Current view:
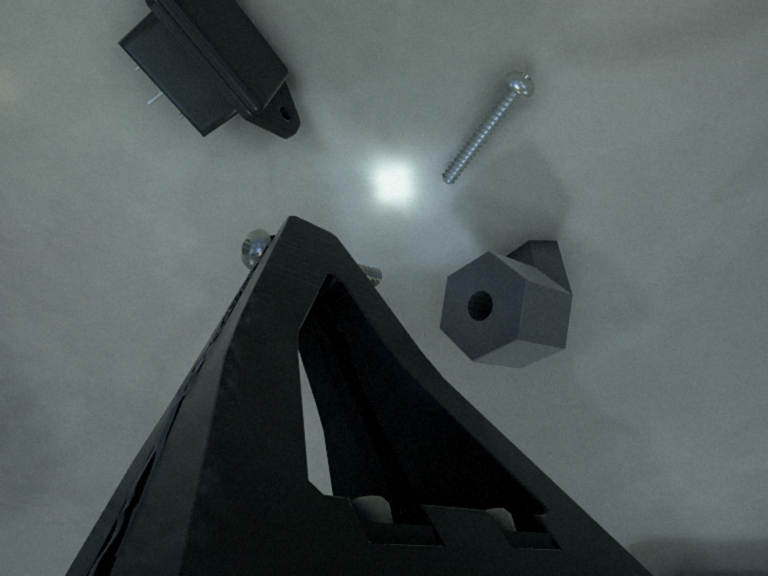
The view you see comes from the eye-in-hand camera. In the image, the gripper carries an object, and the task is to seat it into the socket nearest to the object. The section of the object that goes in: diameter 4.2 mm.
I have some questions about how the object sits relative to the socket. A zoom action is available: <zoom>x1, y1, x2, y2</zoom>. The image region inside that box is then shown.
<zoom>340, 180, 540, 380</zoom>
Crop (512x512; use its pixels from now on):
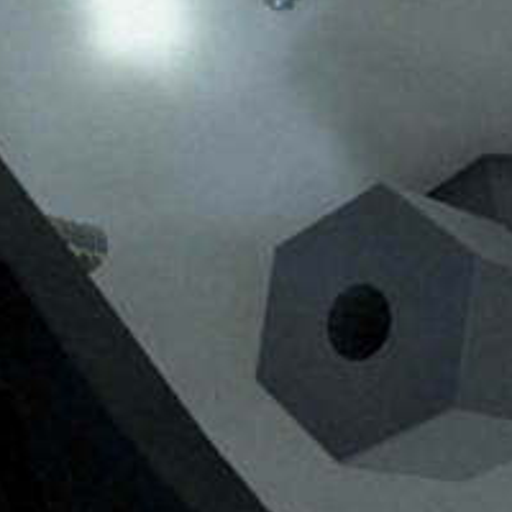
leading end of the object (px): (98, 251)
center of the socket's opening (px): (358, 321)
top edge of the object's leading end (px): (104, 227)
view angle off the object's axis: 48 degrees
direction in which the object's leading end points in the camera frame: [0.71, 0.15, 0.68]
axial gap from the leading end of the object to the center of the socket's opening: 28.0 mm
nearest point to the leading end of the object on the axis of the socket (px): (159, 272)
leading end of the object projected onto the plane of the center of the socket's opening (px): (298, 301)
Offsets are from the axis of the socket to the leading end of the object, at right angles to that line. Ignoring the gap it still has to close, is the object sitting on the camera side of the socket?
No
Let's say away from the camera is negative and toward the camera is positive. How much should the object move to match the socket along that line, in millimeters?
+7.9 mm
